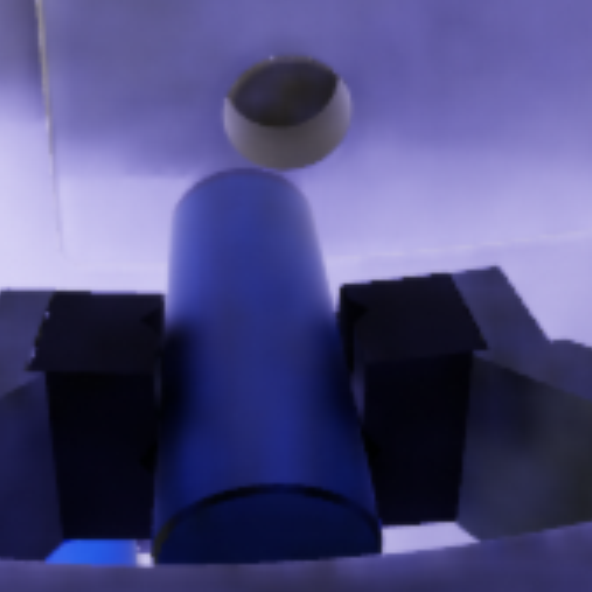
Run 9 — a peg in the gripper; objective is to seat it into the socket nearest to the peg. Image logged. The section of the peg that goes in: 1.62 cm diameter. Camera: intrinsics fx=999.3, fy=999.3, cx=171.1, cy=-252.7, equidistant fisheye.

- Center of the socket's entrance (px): [287, 114]
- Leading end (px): [242, 228]
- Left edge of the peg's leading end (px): [170, 235]
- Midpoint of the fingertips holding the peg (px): [251, 345]
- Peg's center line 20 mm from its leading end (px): [249, 331]
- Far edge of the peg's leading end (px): [250, 286]
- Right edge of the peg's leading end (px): [315, 219]
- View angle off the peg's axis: 31 deg
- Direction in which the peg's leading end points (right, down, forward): [0.03, -0.05, 1.00]
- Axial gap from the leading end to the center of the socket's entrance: 22.6 mm
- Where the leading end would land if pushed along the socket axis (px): [237, 142]
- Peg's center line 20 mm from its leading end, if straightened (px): [248, 332]
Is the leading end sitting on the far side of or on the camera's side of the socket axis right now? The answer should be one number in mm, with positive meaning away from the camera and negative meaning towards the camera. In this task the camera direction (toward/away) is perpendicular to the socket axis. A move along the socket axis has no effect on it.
3.2
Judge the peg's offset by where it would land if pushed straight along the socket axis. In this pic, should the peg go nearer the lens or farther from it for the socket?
Nearer
